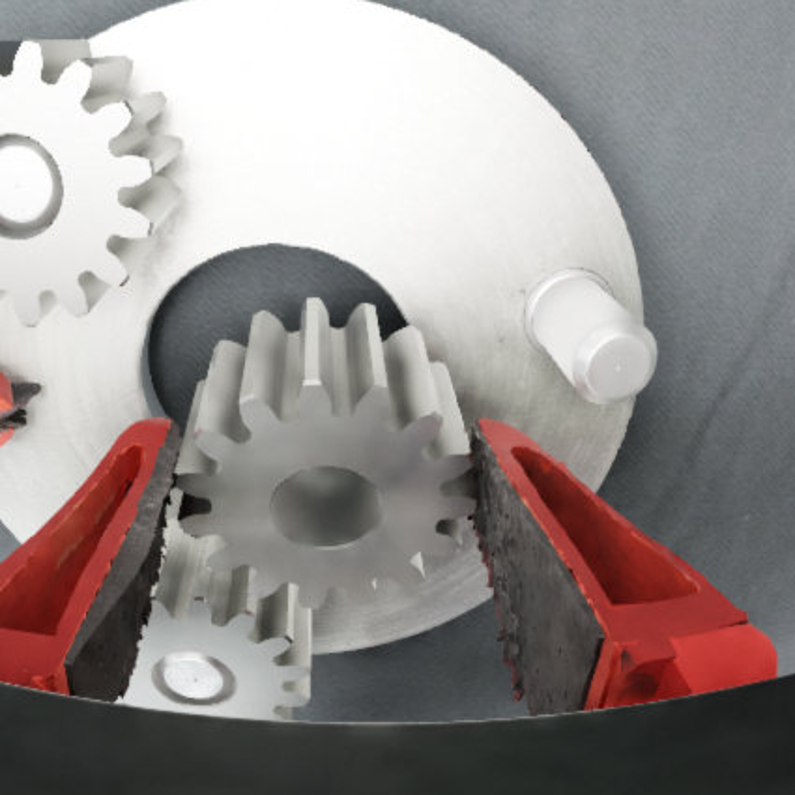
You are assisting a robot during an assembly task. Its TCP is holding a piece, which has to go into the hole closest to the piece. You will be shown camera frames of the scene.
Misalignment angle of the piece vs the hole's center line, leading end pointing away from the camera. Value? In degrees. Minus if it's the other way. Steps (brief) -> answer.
Leading end at (324, 411)
20 mm back along its center line: (326, 485)
If it were straight, that would be at (326, 472)
The difference has a component of 13.0 px away from the camera
At about 5.82 px/mm, that's 13.0 / 5.82 = 2.2 mm
Its back end leans asin(2.2 / 20) = 6° that way, so its leading end points towards the camera
Answer: -6
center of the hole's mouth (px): (278, 380)
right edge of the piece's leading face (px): (452, 413)
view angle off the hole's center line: 24°
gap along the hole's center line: 12.8 mm
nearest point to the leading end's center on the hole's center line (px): (275, 411)
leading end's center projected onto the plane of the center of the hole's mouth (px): (323, 380)
